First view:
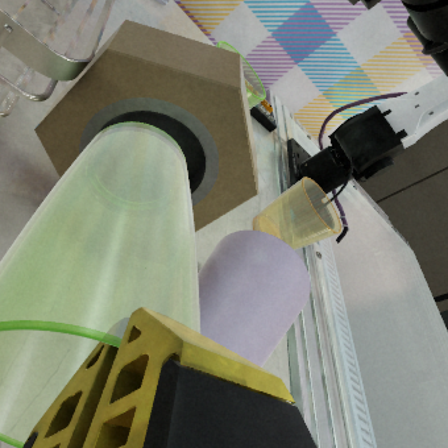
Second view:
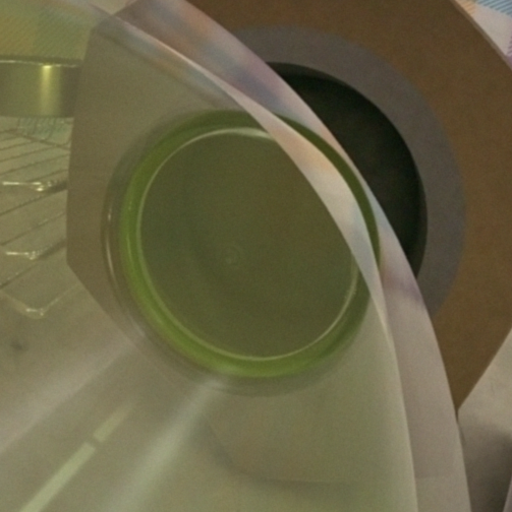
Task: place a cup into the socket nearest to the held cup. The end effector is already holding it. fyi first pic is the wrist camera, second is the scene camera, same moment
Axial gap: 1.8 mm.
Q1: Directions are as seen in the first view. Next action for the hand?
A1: Tilt the cup's back end 4° to the far side, pivoting on its leading end. Shift the cup 0.58 cm right and 0.39 cm to the near side. Then slide it straight in.
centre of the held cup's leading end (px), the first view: (136, 166)
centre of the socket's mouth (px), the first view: (148, 162)
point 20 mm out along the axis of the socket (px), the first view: (142, 184)
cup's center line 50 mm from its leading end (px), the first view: (120, 222)
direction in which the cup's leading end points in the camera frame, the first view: [0.11, -0.61, 0.79]
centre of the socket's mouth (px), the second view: (261, 226)
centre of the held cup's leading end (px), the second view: (237, 251)
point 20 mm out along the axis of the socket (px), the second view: (218, 262)
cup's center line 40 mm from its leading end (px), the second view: (108, 344)
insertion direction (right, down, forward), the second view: [0.21, -0.29, 0.93]
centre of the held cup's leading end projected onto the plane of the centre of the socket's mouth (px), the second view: (241, 248)
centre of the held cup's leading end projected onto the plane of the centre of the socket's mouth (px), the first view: (137, 165)
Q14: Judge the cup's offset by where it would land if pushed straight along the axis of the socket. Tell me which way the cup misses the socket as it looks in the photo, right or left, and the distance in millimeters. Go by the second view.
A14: Left, 4.9 millimeters
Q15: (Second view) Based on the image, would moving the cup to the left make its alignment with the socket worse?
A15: Yes
